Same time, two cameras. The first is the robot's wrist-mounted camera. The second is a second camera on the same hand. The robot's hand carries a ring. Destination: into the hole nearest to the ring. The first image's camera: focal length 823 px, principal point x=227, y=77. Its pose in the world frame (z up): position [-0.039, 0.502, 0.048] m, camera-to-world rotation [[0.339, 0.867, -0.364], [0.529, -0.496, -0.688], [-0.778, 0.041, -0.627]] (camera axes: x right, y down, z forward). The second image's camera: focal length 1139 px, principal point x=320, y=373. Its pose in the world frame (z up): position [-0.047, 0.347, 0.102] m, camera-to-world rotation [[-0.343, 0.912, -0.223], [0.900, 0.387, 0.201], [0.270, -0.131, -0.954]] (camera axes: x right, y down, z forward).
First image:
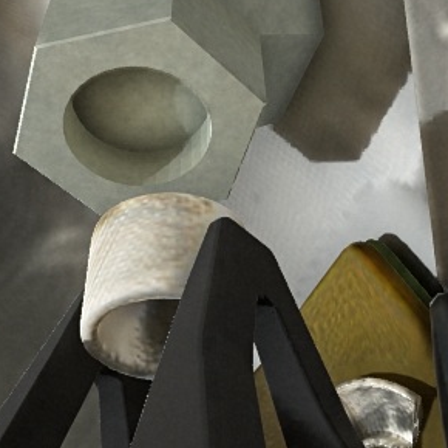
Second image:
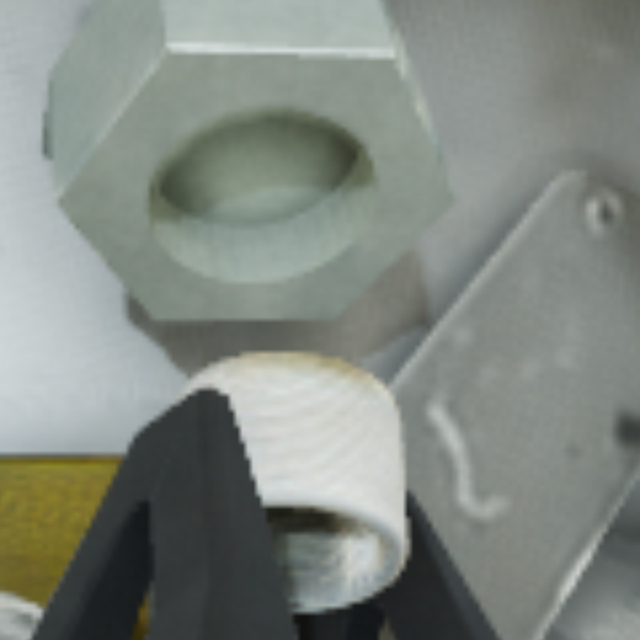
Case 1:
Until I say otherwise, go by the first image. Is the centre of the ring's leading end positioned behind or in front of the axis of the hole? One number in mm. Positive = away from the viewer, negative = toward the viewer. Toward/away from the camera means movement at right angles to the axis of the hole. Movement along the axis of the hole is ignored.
2

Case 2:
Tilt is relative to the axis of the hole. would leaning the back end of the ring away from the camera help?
no

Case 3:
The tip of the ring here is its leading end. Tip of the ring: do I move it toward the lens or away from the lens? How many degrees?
Away from the lens, 8.8°

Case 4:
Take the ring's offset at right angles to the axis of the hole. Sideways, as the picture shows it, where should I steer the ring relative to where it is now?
Further left
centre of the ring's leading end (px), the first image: x=171, y=241
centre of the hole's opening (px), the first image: x=137, y=129
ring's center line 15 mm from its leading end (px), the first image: x=168, y=312
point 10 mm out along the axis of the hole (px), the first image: x=134, y=158
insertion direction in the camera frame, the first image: [-0.02, -0.55, 0.84]
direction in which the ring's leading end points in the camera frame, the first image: [-0.02, -0.67, 0.74]
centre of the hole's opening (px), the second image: x=263, y=202
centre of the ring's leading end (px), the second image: x=285, y=420
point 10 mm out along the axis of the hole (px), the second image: x=272, y=252
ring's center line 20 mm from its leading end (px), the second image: x=282, y=559
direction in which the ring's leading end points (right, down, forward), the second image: [0.00, -0.79, 0.61]
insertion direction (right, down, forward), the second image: [-0.16, -0.77, 0.62]
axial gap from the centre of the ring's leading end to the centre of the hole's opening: 32 mm
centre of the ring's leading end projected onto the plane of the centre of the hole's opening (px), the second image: x=255, y=247
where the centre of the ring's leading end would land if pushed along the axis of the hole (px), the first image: x=176, y=138
